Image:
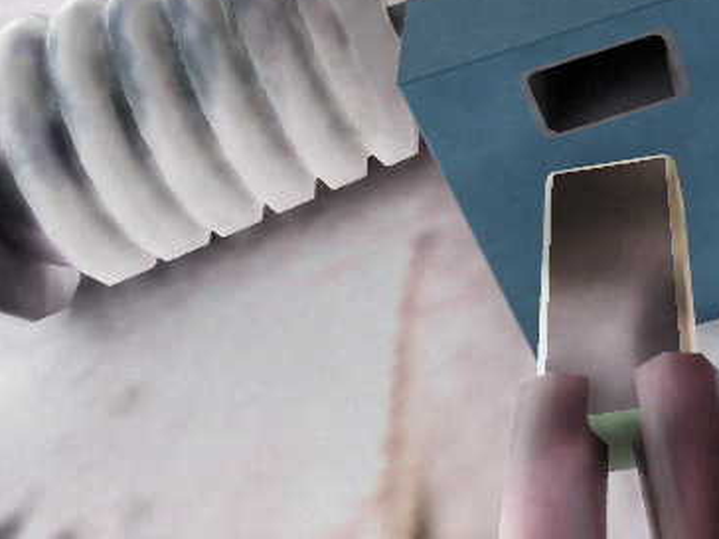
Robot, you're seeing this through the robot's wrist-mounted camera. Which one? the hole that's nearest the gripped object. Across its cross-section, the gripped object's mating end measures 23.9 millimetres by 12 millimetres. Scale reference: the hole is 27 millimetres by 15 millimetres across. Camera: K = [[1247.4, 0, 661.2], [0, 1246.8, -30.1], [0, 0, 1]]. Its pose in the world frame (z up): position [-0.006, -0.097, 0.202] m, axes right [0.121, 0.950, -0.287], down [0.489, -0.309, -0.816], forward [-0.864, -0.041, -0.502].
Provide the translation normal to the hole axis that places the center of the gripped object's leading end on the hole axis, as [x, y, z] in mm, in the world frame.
[0.0, 1.8, 0.8]
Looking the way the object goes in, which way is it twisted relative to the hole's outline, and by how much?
Clockwise, 7°
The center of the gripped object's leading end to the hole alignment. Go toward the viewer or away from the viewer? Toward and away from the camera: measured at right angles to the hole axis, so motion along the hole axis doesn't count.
Toward
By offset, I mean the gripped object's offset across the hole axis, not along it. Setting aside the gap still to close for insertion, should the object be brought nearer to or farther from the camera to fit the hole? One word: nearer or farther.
nearer
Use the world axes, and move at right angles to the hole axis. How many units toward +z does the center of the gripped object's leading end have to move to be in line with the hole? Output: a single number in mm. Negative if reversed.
+0.8
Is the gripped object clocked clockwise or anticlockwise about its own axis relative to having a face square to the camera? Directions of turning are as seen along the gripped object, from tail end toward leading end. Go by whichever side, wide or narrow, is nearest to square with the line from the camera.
Anticlockwise
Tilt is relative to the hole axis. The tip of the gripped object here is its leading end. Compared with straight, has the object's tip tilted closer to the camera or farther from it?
Closer to the camera.
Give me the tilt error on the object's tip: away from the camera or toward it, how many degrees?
Toward the camera, 2°
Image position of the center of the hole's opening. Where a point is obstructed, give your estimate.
(605, 84)
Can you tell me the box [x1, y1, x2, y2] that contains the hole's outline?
[524, 31, 683, 135]
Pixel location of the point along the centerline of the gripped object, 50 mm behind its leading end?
(643, 427)
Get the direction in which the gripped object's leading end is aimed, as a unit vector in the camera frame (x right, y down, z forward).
[-0.13, -0.52, 0.84]
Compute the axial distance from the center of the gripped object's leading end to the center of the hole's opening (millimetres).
27.8 mm
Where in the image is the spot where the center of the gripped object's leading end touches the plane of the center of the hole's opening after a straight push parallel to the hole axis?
(597, 90)
